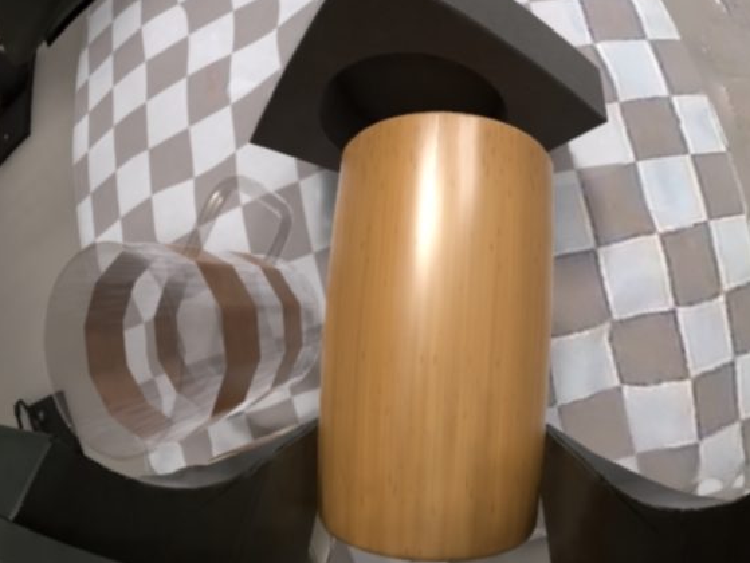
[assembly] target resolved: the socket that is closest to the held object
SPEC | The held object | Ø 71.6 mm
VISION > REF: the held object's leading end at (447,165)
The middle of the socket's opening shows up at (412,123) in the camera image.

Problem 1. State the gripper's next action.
Swing the held object's rear end 2 degrees left and 10 degrees towards the camera, pivoting on its leading end. Shift the held object 14.4 mm left and 5.7 mm away from the camera. Then guide it straight in.
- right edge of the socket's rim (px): (507,137)
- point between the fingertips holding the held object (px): (432,416)
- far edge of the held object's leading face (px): (438,201)
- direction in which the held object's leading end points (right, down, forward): [0.06, -1.00, 0.00]
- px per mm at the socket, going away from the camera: 1.7
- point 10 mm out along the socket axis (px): (409,143)
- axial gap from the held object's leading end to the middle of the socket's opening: 22.6 mm
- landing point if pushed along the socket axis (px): (452,118)
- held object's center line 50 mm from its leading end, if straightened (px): (434,299)
